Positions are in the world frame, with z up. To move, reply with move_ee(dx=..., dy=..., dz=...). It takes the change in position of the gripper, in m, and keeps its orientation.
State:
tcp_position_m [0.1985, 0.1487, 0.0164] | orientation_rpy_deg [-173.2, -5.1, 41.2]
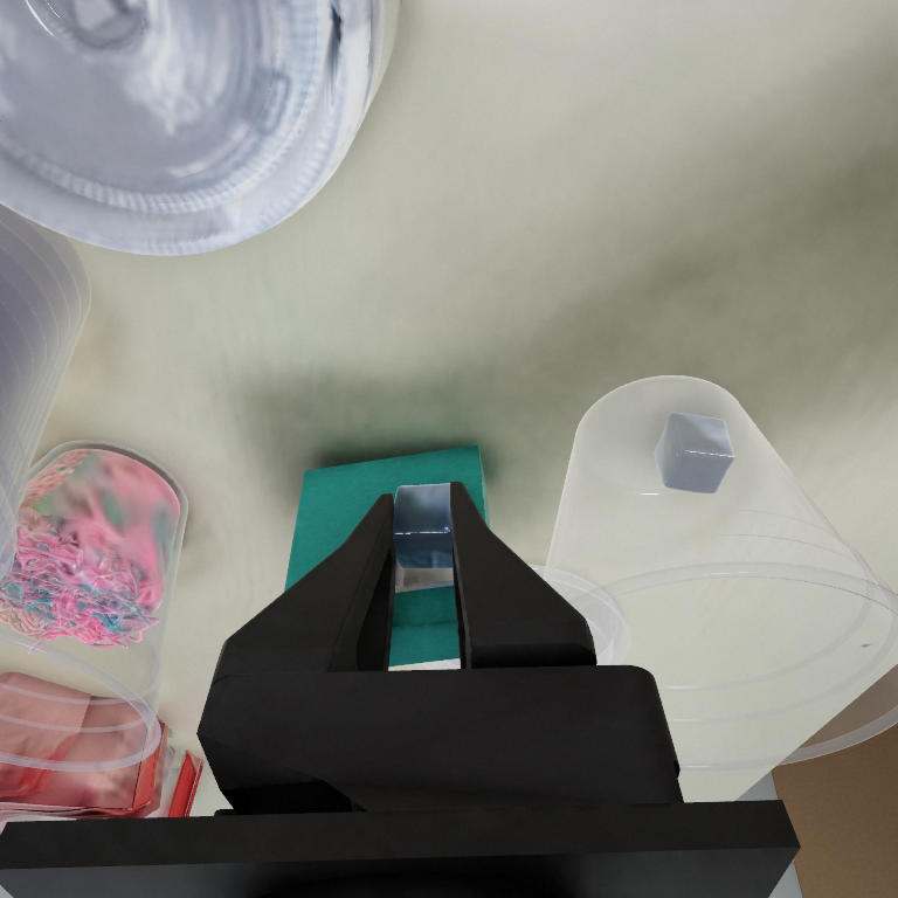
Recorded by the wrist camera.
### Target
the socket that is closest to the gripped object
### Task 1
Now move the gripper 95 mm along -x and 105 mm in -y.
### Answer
move_ee(dx=-0.0950, dy=-0.1050, dz=0.0000)
